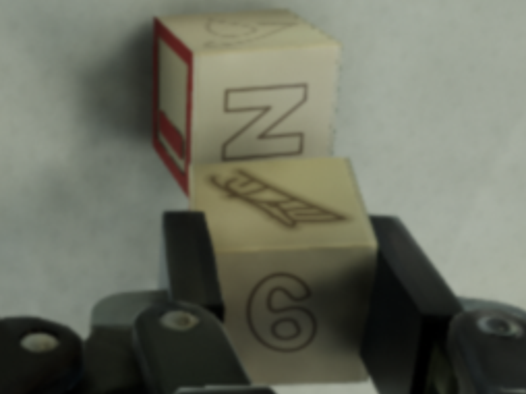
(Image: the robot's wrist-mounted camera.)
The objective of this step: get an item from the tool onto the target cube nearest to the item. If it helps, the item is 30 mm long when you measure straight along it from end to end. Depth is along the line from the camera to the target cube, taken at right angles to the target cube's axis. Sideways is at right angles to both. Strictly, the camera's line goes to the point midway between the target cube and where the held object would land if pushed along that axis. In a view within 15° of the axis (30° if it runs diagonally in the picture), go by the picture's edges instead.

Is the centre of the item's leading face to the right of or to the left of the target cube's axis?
left
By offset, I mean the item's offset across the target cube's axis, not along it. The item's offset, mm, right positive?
-12.9 mm
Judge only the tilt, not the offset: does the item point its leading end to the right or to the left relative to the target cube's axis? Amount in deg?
15° right
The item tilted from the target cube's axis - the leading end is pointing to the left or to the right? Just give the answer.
right
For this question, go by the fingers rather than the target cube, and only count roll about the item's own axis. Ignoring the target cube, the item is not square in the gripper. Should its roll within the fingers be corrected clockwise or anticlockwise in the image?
Clockwise
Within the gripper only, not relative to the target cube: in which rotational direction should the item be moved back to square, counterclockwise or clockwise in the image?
Clockwise
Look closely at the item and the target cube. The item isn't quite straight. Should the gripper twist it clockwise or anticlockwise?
clockwise
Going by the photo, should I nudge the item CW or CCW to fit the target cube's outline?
Nudge it 5° CW.
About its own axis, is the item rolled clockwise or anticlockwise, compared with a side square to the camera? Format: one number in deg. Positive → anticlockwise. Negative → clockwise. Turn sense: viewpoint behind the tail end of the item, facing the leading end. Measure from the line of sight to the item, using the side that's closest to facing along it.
-8
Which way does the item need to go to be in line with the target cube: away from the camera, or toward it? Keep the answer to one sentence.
It needs to go toward the camera.
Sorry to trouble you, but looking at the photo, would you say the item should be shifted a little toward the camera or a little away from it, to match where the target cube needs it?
toward
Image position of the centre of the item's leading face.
[267, 225]
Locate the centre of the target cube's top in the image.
[264, 122]
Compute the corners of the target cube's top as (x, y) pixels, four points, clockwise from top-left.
[192, 52], [344, 42], [329, 186], [188, 199]
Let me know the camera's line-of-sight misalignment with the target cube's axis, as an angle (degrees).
29
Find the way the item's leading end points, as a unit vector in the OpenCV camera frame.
[0.05, -0.53, 0.85]
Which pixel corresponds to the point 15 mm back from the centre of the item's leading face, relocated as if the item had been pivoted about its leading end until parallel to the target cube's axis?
[296, 261]
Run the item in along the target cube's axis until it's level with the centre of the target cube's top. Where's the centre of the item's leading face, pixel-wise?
[254, 209]
